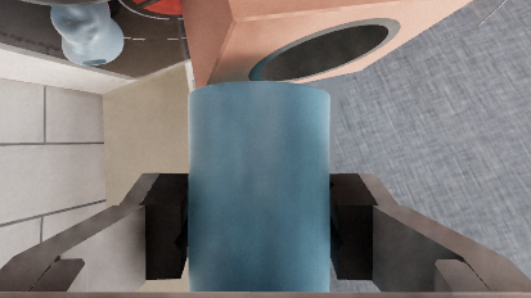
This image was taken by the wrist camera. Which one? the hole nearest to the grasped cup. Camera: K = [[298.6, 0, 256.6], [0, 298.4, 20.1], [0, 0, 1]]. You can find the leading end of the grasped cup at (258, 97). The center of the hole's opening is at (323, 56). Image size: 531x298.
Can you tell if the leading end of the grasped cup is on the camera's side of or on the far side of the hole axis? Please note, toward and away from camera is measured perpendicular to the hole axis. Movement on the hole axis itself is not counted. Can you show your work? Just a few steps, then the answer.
Leading end at (258, 97), hole at (323, 56)
Gap along the axis ≈ 7.7 mm
Pushed straight in, it lands at (252, 74)
Its miss has a component of 5.1 px towards the camera
Scale that way ≈ 0.82 px/mm
Offset = 5.1 / 0.82 = 6.2 mm
=> Camera's side
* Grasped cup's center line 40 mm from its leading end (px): (258, 260)
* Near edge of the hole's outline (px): (324, 34)
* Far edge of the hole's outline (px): (322, 72)
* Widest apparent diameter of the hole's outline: 136 px
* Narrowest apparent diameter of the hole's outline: 35 px
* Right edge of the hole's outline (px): (387, 36)
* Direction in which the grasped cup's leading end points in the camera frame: [0.00, -0.90, 0.43]
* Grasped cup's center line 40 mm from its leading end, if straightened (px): (301, 253)
